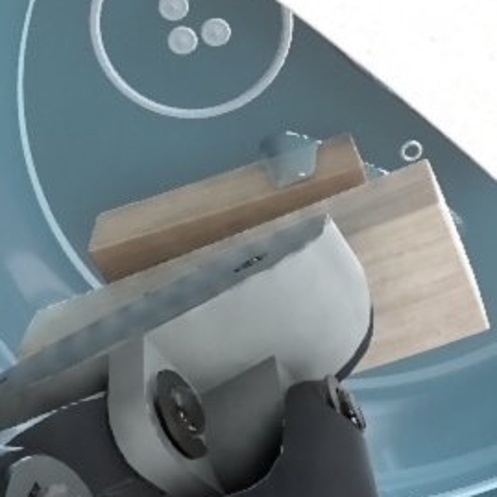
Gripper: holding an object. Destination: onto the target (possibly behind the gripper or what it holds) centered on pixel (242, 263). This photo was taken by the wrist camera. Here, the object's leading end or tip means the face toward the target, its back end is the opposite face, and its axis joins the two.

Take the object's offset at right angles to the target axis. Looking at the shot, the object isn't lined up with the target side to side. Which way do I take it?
Right

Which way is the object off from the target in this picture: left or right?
left

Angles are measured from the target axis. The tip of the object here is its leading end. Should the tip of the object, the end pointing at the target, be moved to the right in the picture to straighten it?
No

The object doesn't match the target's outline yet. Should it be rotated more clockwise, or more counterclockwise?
It should be rotated more clockwise.

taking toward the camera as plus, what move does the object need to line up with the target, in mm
+2.7 mm
